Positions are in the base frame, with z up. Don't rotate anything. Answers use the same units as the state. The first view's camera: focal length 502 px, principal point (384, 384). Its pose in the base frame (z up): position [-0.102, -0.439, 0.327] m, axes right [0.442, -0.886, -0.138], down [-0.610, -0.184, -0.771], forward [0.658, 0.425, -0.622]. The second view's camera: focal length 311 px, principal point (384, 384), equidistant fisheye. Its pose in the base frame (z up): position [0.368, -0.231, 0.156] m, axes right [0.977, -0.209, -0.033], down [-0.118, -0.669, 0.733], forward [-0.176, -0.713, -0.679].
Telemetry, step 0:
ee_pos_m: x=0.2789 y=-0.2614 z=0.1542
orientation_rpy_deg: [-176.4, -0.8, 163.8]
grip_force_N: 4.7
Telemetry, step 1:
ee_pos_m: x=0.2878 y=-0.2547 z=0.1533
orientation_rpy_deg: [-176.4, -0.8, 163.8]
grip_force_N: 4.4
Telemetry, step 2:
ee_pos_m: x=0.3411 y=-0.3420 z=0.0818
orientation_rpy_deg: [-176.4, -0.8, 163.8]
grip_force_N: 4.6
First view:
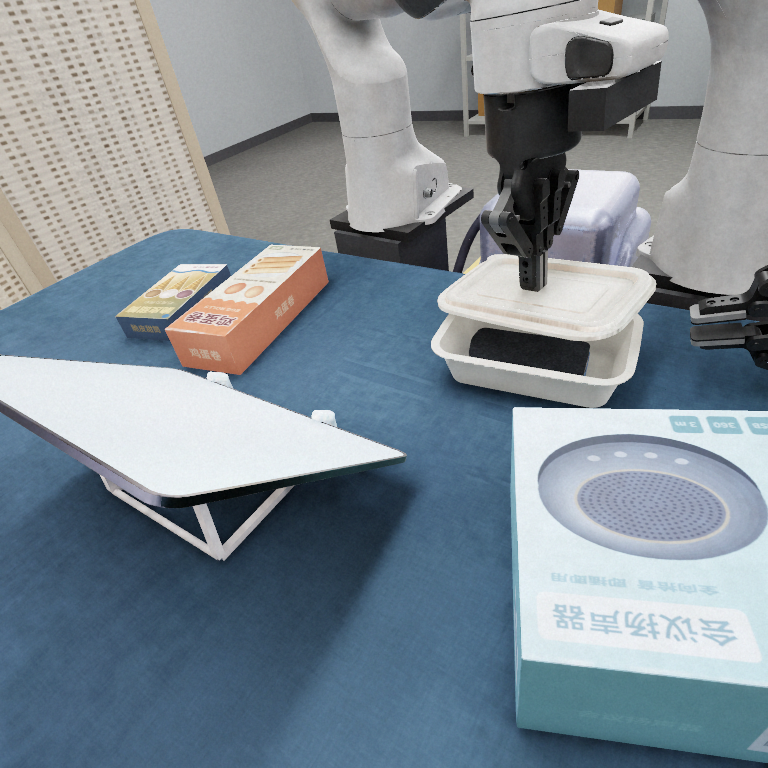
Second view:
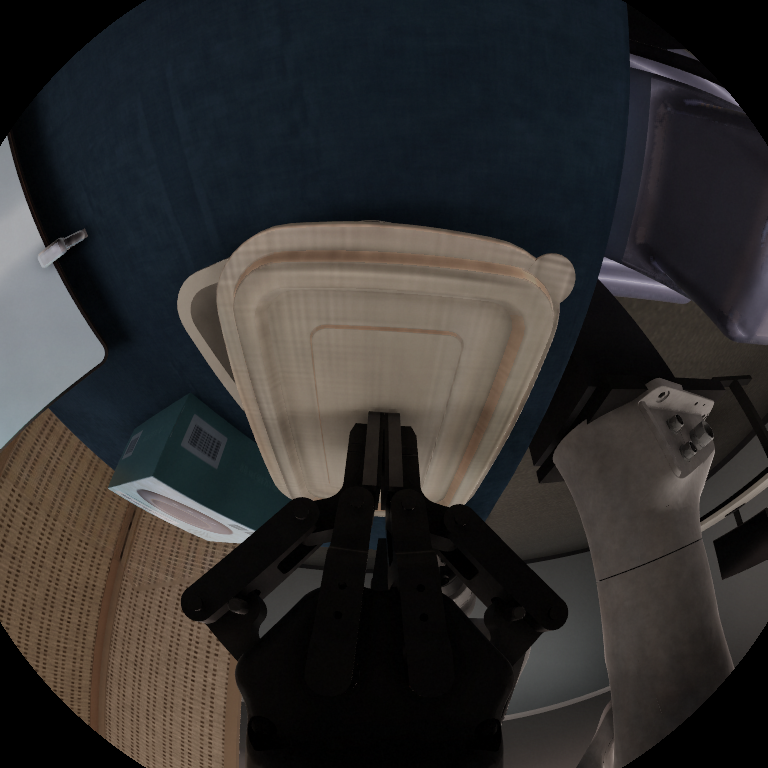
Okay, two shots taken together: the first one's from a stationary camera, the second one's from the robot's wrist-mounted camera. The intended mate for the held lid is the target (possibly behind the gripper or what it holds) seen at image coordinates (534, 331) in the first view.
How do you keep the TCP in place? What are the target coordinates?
x=0.3411 y=-0.3420 z=0.0818
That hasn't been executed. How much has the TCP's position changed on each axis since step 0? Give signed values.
x=0.0622 y=-0.0806 z=-0.0724
